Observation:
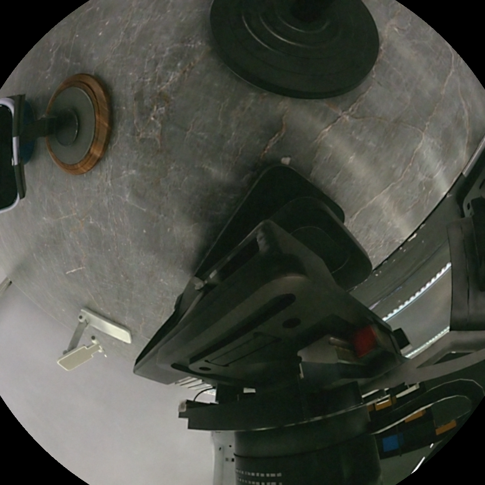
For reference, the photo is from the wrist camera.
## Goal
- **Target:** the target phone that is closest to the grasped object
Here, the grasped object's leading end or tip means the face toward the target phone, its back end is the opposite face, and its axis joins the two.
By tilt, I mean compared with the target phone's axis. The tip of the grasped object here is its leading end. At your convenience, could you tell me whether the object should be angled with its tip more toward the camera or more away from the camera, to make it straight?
Away
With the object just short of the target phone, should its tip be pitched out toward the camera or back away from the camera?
Back away from the camera
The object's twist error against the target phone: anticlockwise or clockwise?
The twist error is clockwise.
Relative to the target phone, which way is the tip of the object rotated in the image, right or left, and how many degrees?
Right, 3 degrees
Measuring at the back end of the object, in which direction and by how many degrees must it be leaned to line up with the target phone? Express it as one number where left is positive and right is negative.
-3°
